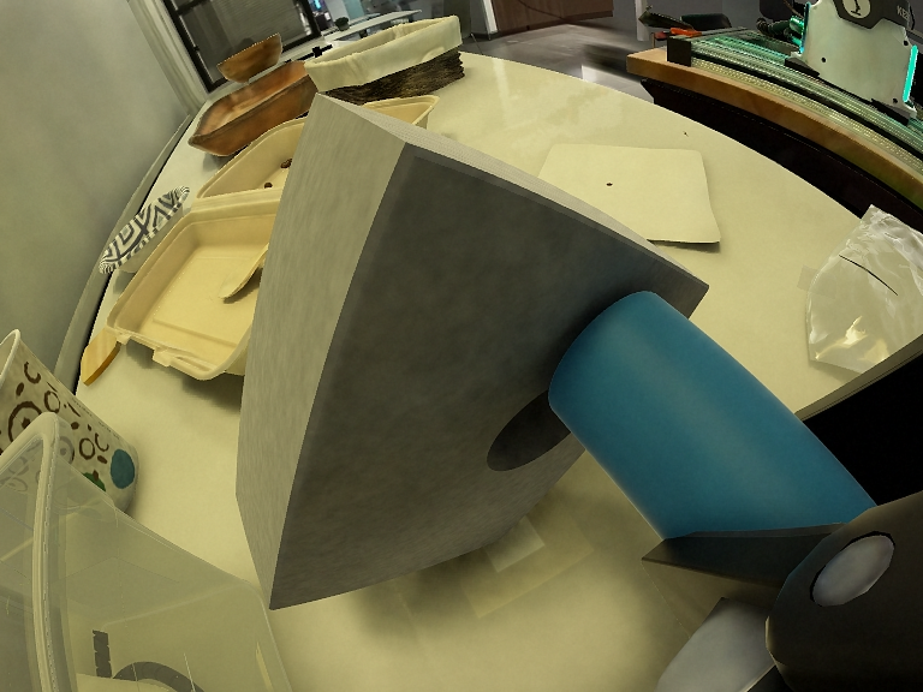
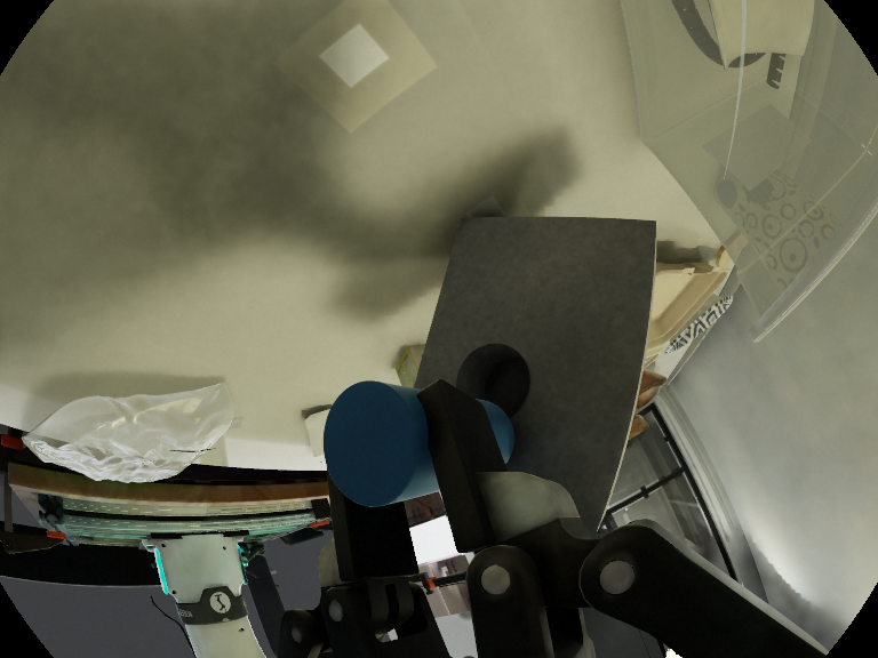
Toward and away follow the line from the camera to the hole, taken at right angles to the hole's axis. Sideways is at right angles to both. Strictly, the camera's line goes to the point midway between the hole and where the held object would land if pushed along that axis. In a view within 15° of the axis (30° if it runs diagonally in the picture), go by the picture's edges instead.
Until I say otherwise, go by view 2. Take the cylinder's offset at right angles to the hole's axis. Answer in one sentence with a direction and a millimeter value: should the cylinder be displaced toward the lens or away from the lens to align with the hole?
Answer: It should be displaced 1.0 mm toward the lens.
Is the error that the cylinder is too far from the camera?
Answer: Yes
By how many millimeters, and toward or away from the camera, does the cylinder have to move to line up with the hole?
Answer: 1.0 mm toward the camera.
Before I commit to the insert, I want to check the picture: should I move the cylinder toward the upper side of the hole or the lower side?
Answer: Move it toward the upper side in the picture.
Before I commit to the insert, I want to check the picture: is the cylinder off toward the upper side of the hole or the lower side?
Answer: It's off toward the lower side in the picture.
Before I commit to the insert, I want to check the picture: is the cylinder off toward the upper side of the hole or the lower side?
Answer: It's off toward the lower side in the picture.
